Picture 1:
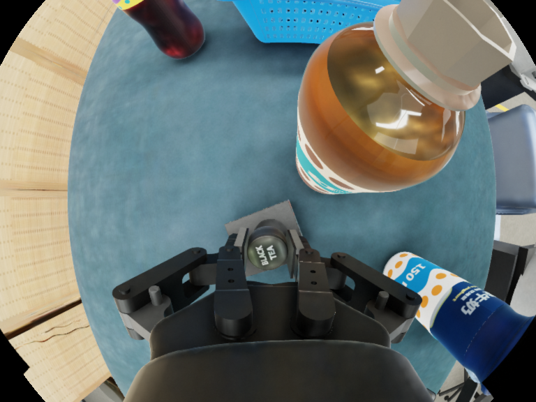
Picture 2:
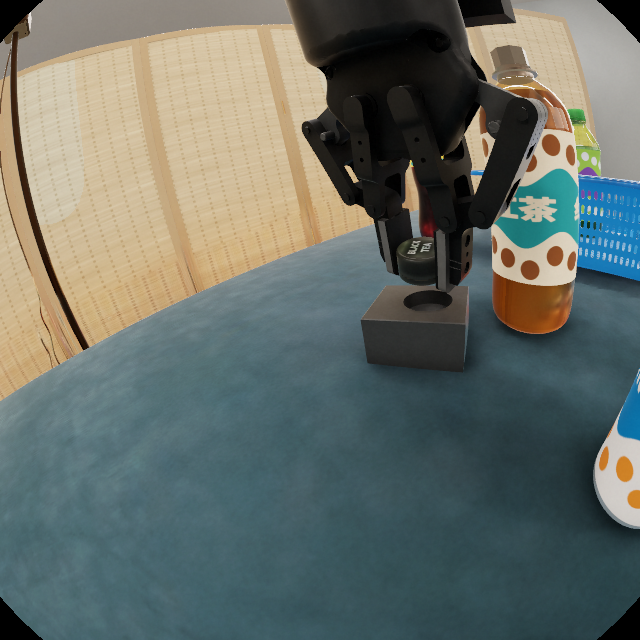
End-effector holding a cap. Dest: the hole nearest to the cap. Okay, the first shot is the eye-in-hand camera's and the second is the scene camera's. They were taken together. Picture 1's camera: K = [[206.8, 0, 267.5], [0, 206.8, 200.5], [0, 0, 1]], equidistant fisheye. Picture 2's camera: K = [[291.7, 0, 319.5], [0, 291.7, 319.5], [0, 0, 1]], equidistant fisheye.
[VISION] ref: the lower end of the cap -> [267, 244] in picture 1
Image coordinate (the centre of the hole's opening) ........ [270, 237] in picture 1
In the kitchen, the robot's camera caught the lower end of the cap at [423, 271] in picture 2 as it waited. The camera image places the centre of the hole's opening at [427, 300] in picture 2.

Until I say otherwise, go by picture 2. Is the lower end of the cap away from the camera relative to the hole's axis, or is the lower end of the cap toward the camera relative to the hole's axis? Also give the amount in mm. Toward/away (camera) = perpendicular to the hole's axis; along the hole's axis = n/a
toward, 1 mm
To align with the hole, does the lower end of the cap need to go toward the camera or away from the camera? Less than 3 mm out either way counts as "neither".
neither
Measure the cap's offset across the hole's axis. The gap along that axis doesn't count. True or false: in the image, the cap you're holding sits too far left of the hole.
True
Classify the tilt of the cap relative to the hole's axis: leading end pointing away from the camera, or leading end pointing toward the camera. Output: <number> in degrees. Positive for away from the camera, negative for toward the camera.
14
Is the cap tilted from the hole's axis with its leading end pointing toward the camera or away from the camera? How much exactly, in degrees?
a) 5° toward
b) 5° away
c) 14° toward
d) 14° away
d
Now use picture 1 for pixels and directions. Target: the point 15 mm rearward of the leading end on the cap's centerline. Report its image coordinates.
[267, 253]
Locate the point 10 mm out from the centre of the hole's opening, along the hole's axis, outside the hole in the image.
[269, 239]
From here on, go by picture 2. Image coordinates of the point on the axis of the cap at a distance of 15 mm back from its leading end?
[421, 249]
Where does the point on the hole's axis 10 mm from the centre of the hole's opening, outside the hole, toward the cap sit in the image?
[426, 285]
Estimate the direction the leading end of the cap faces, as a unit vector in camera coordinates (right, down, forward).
[0.28, 0.74, 0.61]
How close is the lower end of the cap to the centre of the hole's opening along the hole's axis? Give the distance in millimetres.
20 mm
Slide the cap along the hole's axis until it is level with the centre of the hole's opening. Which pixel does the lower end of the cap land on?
[425, 301]
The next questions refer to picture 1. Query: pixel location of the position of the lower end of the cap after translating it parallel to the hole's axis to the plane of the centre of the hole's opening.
[270, 239]
